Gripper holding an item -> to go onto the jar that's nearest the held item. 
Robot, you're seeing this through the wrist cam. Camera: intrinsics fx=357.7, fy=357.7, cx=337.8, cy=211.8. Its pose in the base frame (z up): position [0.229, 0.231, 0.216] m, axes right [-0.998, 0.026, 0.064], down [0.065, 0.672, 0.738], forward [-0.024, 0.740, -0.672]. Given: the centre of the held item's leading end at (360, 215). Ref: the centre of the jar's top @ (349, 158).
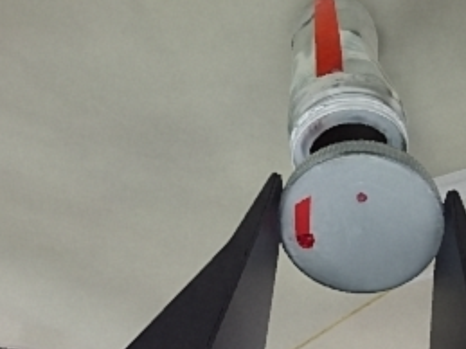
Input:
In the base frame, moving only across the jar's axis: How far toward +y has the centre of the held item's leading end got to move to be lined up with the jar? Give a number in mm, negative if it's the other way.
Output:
-0.2
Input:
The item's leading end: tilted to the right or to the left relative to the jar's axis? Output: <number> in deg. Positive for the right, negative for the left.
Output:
6
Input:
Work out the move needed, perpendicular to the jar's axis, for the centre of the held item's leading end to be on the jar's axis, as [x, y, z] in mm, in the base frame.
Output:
[0.8, -0.2, 0.0]
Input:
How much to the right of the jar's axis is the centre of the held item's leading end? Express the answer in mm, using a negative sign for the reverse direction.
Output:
0.8
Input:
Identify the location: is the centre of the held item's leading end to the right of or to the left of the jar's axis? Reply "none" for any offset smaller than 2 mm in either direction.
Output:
none
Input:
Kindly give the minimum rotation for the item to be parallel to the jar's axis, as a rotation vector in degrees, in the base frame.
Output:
[-17, -8, 0]
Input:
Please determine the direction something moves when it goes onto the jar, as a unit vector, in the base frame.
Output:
[0.00, 0.00, -1.00]
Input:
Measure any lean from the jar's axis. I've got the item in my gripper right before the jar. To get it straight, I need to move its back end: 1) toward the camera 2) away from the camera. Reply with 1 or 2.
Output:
2
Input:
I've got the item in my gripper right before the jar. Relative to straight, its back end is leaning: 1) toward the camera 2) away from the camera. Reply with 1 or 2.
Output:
1
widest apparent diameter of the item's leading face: 159 px
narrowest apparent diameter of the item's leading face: 137 px
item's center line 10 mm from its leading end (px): (358, 231)
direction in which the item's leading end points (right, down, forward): [0.09, -0.50, 0.86]
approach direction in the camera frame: [-0.06, -0.74, 0.67]
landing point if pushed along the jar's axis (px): (352, 159)
